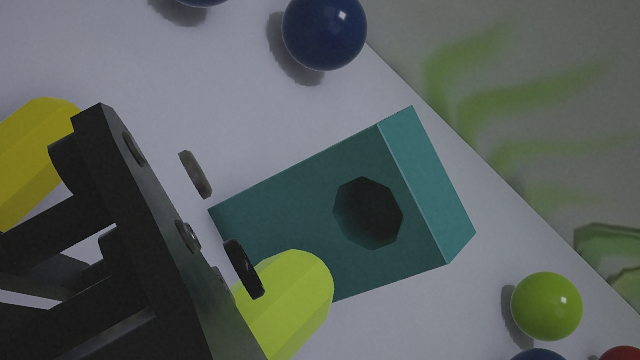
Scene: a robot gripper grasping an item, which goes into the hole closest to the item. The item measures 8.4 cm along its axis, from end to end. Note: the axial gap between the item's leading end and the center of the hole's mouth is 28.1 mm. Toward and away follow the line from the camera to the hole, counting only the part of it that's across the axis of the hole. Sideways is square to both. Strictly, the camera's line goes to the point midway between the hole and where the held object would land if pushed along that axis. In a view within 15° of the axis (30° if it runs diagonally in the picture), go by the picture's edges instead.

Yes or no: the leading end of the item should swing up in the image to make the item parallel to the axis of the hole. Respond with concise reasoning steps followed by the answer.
Leading end at (308, 276)
20 mm back along its center line: (261, 320)
If it were straight, that would be at (260, 314)
The difference has a component of 5.5 px down in the image
At about 4.68 px/mm, that's 5.5 / 4.68 = 1.2 mm
Its tail end leans asin(1.2 / 20) = 3° that way, so its leading end points up in the image
=> No
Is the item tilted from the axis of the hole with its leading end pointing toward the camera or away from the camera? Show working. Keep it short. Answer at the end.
If it were straight, the item would be seen about 40° from end-on
It's seen about 43° from end-on
Its tail end leans 43 - 40 = 3° away from the camera, so its leading end points toward the camera
=> Toward
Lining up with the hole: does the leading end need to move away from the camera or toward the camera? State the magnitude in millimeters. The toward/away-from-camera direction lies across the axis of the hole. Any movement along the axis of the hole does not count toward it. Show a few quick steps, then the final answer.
Leading end at (308, 276), hole at (366, 213)
Gap along the axis ≈ 28.1 mm
Pushed straight in, it lands at (360, 234)
Its miss has a component of 17.5 px away from the camera
Scale that way ≈ 3.08 px/mm
Offset = 17.5 / 3.08 = 5.7 mm
=> Toward, 5.7 mm
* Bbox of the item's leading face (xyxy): [280, 247, 336, 304]
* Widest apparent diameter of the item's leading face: 65 px
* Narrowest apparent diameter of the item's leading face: 47 px
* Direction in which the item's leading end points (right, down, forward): [0.49, -0.36, 0.79]
